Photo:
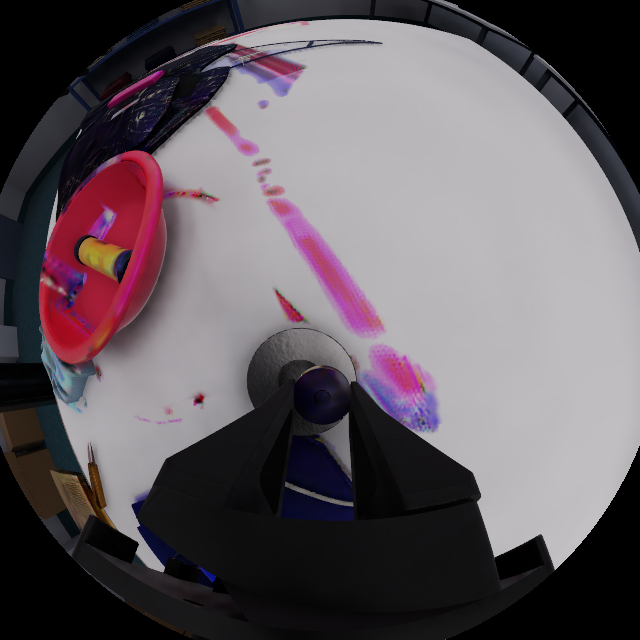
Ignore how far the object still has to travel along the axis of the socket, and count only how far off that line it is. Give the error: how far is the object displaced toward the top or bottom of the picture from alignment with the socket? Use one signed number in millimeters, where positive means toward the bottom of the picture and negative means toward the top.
+1.1 mm
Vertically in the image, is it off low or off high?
Low
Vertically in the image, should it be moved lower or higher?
Higher
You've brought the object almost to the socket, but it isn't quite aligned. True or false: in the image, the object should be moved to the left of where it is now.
True
